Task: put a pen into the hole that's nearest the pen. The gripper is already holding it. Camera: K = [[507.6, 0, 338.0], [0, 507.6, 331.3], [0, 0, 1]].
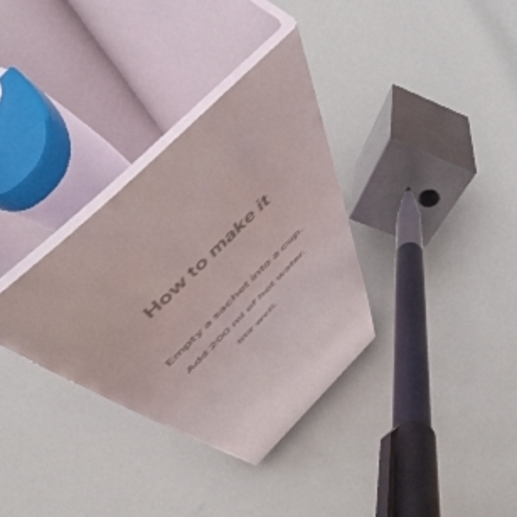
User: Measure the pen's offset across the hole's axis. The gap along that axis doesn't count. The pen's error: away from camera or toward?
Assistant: Toward the camera.
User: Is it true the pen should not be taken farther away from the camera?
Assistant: No
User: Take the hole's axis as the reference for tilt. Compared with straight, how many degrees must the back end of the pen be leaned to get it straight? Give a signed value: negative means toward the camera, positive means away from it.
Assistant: +5°
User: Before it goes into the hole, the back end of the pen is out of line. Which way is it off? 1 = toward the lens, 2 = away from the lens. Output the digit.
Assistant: 1
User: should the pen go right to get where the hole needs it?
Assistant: yes
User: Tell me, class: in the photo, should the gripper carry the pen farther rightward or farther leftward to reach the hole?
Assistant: It should carry it farther rightward.
